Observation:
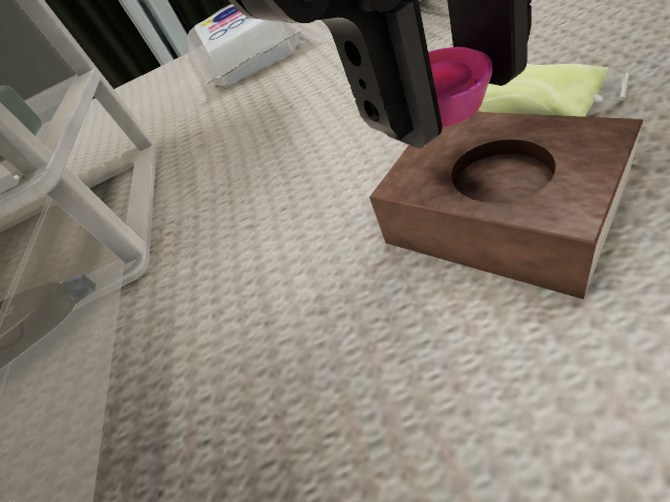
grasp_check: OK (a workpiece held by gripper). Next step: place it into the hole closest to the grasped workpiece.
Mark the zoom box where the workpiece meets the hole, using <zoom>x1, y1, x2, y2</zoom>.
<zoom>310, 10, 610, 310</zoom>
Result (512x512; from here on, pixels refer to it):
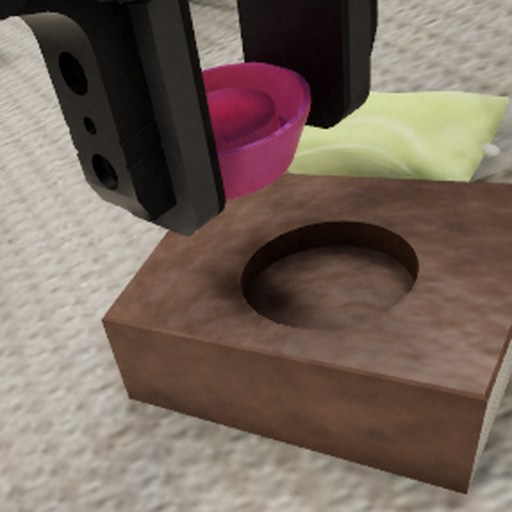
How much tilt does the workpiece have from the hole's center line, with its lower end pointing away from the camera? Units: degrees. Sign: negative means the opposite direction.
3
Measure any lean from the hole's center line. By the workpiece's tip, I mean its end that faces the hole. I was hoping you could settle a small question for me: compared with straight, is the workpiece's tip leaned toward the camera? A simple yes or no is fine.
No
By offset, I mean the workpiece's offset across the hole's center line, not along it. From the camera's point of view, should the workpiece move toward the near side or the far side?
Toward the near side.
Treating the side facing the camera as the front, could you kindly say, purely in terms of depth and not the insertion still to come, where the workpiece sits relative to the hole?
Behind it
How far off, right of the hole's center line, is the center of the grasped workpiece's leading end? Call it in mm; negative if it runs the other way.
-16.4
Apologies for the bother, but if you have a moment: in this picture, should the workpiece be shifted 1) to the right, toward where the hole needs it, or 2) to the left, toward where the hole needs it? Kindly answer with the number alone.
1
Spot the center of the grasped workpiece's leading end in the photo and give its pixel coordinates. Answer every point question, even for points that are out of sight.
x=224, y=160
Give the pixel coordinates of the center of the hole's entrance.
x=325, y=271
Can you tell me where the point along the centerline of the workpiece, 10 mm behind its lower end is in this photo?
x=220, y=110
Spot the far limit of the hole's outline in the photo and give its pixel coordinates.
x=317, y=223
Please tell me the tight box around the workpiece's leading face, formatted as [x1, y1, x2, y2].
[156, 121, 297, 203]
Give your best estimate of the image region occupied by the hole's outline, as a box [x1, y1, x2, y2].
[240, 221, 418, 329]
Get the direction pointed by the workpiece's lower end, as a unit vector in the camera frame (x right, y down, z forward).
[0.29, 0.60, 0.75]
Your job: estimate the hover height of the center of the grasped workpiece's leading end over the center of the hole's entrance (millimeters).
24.6
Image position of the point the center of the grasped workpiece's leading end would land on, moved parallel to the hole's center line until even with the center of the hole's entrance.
x=239, y=263
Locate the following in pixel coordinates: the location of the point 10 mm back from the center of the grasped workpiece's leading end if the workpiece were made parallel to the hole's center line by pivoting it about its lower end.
x=217, y=109
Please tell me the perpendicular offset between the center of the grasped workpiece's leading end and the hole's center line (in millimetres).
17.8
